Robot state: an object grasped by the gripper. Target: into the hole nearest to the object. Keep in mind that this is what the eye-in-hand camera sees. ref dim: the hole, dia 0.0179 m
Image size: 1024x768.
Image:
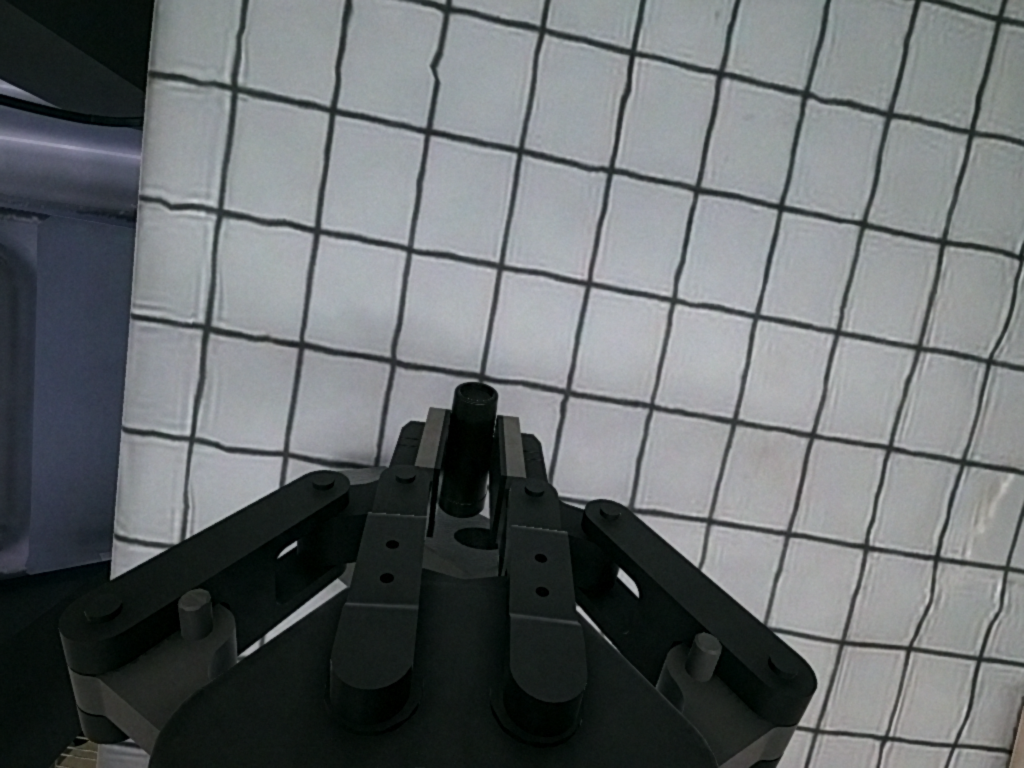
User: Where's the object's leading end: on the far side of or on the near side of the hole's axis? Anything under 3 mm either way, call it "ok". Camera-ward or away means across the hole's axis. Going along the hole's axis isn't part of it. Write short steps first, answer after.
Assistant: Leading end at (461, 502), hole at (481, 538)
Gap along the axis ≈ 7.4 mm
Pushed straight in, it lands at (458, 523)
Its miss has a component of 11.6 px to the far side
Scale that way ≈ 1.14 px/mm
Offset = 11.6 / 1.14 = 10.2 mm
Final answer: far side

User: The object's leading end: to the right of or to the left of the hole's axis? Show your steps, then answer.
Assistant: Leading end at (461, 502), hole at (481, 538)
Gap along the axis ≈ 7.4 mm
Pushed straight in, it lands at (458, 523)
Its miss has a component of 24.4 px left
Scale that way ≈ 3.0 px/mm
Offset = 24.4 / 3.0 = 8.1 mm
Final answer: left

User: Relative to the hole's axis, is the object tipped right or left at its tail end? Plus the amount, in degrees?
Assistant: 1° right

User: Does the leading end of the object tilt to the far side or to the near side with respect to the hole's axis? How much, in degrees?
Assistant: 21° to the far side
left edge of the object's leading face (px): (437, 499)
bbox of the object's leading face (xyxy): [437, 487, 484, 519]
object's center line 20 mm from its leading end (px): (467, 454)
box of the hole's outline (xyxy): [453, 527, 508, 549]
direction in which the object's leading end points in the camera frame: [-0.15, 0.87, 0.46]
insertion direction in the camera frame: [-0.14, 0.98, 0.12]
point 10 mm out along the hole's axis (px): (485, 508)
